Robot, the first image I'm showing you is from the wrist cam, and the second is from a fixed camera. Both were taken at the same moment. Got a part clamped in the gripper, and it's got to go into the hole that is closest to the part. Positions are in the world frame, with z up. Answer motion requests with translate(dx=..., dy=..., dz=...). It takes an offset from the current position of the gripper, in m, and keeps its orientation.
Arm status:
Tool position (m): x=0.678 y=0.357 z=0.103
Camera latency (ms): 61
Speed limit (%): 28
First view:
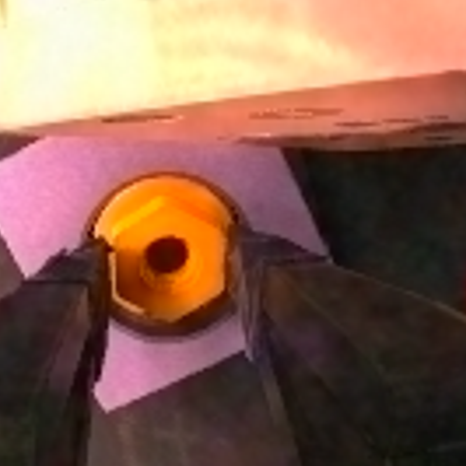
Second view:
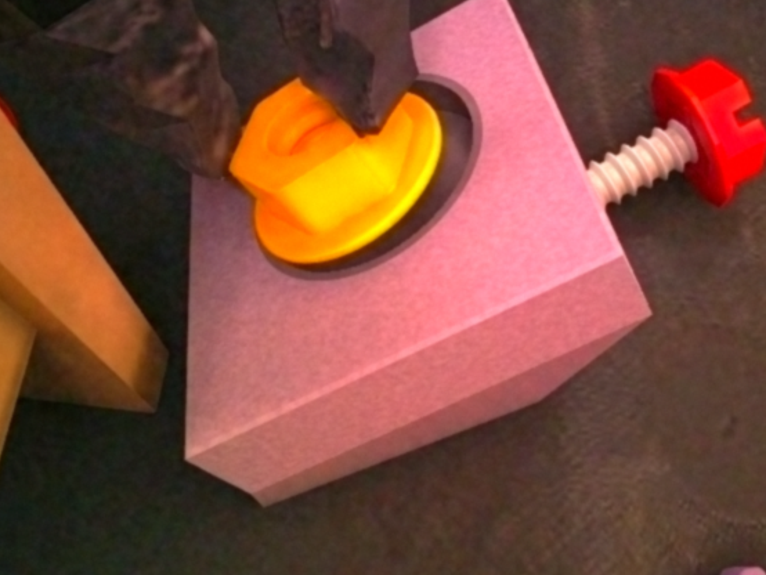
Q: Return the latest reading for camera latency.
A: 61 ms
